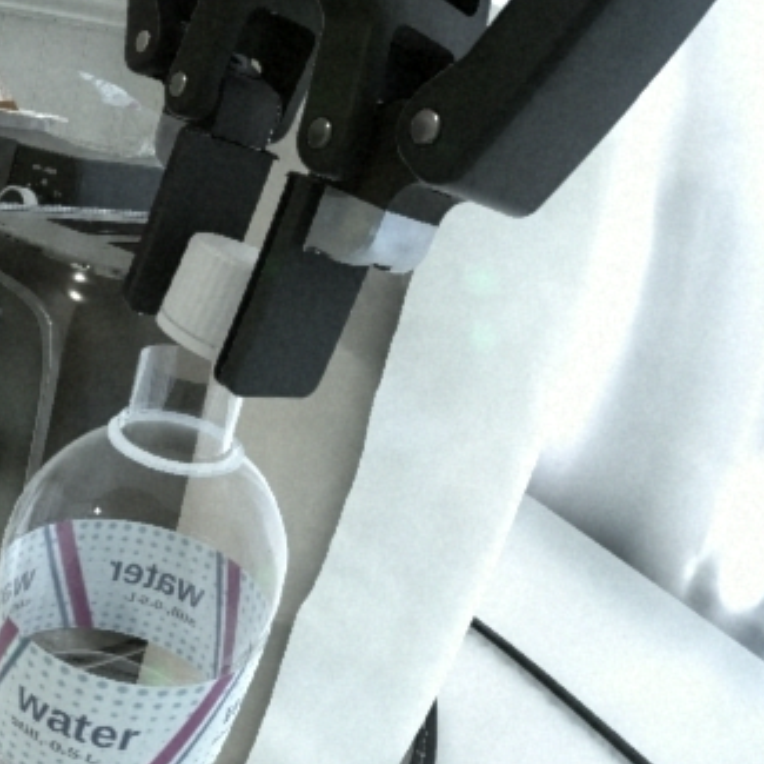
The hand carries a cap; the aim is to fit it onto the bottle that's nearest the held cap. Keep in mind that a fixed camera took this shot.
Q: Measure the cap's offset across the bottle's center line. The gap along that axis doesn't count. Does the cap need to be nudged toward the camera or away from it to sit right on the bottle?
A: Away from it
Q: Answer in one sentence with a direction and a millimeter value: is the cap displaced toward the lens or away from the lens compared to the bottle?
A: It is displaced 3.3 mm toward the lens.
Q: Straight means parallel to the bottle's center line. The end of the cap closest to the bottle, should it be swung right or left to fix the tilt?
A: It should be swung right.
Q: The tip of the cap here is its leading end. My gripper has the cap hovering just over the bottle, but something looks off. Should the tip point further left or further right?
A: Further right.
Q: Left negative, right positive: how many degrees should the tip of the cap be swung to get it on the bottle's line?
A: 11°
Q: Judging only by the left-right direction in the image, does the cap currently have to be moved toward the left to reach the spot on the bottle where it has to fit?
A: Yes
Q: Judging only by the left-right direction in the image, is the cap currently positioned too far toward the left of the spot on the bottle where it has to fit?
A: No
